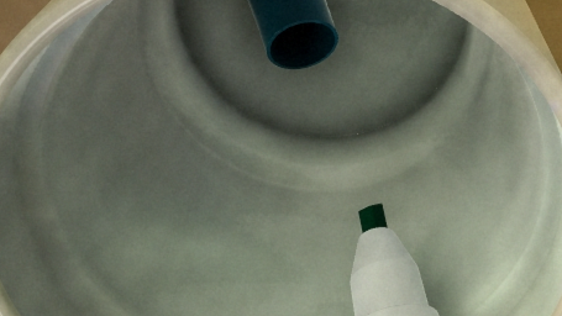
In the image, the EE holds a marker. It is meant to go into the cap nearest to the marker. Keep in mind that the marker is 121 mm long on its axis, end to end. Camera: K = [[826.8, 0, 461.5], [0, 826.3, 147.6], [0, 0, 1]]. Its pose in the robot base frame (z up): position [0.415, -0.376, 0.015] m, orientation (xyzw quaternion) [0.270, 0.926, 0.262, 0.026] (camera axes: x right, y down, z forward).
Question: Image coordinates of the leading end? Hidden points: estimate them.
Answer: (371, 202)
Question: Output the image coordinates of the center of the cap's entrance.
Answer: (303, 45)
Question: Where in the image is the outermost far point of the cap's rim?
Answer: (310, 64)
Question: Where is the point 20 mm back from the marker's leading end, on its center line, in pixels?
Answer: (392, 300)
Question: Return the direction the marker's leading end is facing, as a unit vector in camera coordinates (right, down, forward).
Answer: [-0.23, -0.80, 0.55]
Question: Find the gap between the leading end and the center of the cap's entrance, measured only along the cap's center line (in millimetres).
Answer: 34.6 mm
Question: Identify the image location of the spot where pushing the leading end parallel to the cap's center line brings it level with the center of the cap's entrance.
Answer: (320, 61)
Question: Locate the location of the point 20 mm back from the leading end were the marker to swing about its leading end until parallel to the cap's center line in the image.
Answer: (406, 299)
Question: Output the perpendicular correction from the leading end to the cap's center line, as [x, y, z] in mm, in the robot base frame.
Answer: [-0.3, -6.0, 3.8]
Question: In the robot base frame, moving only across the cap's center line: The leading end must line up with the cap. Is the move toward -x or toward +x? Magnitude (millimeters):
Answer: -x, 0.3 mm
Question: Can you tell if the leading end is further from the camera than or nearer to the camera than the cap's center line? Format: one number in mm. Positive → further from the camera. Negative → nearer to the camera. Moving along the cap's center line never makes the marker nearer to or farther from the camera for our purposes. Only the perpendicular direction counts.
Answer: 6.7
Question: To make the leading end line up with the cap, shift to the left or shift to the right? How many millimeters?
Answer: left, 2.3 mm
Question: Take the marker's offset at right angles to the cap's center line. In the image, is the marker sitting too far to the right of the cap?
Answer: Yes
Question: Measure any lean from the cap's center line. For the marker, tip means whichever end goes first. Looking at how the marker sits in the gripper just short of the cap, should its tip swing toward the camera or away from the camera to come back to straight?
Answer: Its tip should swing 4° toward the camera.
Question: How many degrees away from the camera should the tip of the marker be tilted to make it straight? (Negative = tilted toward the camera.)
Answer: -4°
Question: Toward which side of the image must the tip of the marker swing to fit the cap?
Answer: Left
